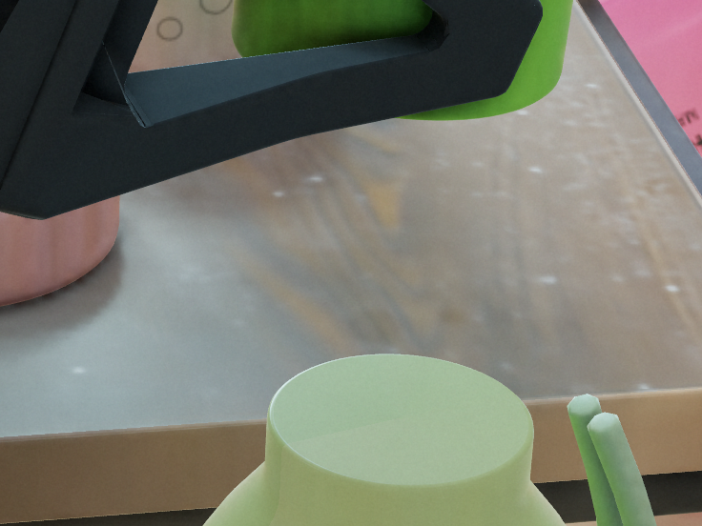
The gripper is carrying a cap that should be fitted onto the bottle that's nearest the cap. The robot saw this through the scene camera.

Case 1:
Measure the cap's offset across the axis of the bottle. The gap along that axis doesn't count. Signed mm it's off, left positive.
4 mm
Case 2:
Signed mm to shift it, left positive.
-4 mm
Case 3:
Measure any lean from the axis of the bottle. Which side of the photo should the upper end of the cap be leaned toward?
The left.
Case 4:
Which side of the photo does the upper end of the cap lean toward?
The right.
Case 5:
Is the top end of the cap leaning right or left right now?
Right
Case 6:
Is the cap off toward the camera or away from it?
toward
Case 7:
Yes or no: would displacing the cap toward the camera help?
No
